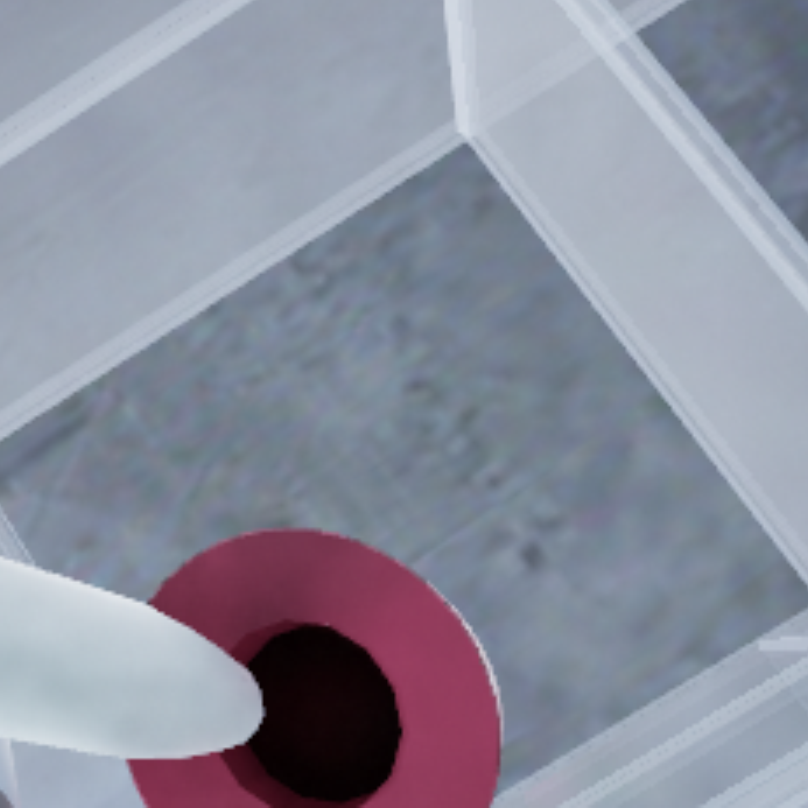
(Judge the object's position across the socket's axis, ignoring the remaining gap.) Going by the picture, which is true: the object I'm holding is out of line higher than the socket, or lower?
higher
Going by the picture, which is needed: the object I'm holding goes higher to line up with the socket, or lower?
lower
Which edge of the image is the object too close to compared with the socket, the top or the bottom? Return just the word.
top
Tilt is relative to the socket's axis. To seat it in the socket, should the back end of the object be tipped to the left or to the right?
right
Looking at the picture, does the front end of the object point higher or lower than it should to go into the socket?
lower
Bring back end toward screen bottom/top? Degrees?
Toward screen bottom, 5°
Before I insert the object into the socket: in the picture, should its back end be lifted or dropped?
Dropped
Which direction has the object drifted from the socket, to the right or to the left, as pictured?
It has drifted to the left.
